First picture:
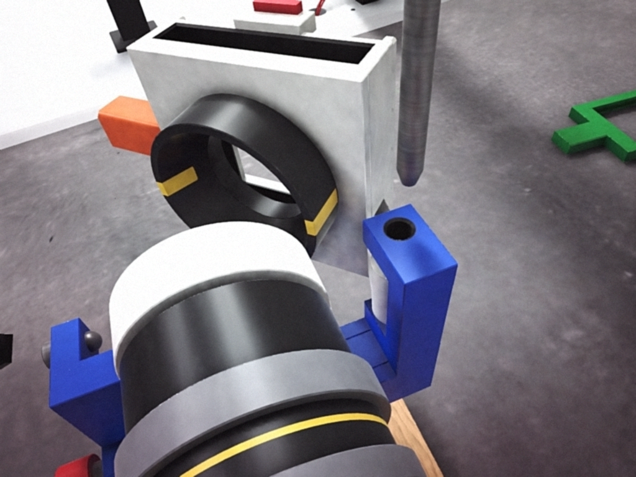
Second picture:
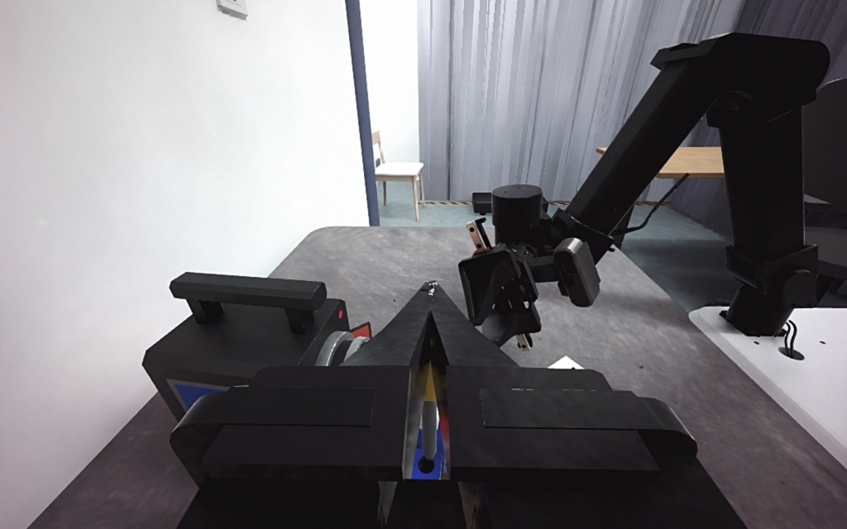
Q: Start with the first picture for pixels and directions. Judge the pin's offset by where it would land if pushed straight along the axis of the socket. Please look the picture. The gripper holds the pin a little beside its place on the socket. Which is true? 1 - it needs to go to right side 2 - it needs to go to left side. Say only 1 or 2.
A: 2
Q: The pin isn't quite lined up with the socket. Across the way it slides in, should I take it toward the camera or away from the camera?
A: toward
